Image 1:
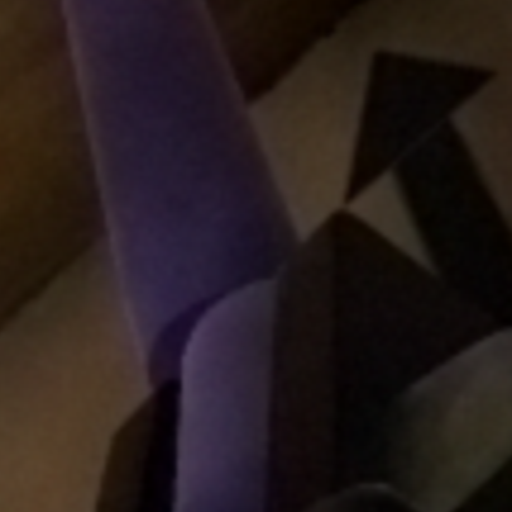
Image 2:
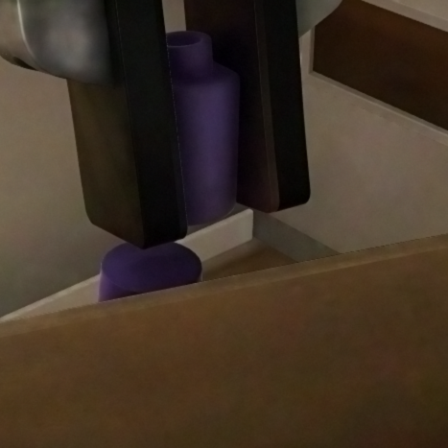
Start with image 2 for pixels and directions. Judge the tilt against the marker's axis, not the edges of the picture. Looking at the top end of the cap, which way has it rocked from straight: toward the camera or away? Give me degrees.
Away from the camera, 6.9°
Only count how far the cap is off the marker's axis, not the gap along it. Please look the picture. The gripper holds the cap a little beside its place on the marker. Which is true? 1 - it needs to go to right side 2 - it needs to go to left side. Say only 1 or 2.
2
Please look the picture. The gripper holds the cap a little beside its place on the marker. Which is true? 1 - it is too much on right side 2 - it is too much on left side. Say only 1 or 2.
1
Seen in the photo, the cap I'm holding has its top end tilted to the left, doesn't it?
Yes
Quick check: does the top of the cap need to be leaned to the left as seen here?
No.
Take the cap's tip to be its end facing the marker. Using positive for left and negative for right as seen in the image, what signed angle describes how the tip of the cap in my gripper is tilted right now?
-4.7°
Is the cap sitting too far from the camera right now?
Yes
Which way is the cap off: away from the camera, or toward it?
away
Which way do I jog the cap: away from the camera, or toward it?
toward
